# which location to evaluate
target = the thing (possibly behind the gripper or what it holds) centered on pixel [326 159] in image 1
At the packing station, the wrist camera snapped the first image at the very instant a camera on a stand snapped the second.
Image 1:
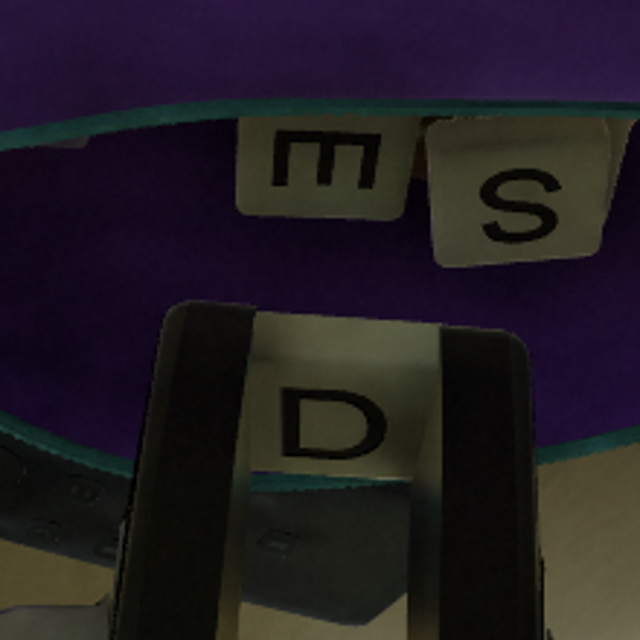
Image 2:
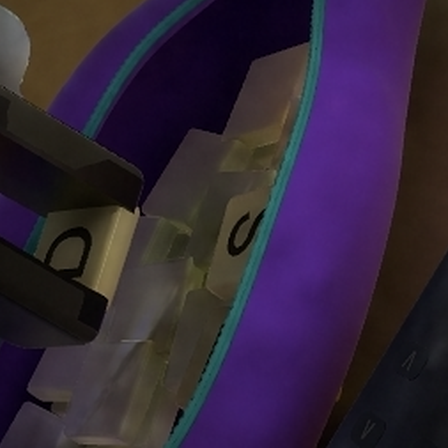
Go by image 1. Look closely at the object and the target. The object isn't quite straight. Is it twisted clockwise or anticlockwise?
anticlockwise
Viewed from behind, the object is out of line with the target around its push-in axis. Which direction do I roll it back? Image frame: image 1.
Clockwise
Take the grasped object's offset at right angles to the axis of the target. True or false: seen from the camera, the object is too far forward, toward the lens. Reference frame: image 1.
True
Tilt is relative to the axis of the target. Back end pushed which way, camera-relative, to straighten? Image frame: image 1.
Toward the camera.
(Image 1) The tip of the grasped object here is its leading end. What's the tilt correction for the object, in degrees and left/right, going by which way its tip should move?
5° left
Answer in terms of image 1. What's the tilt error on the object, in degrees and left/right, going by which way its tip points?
5° right
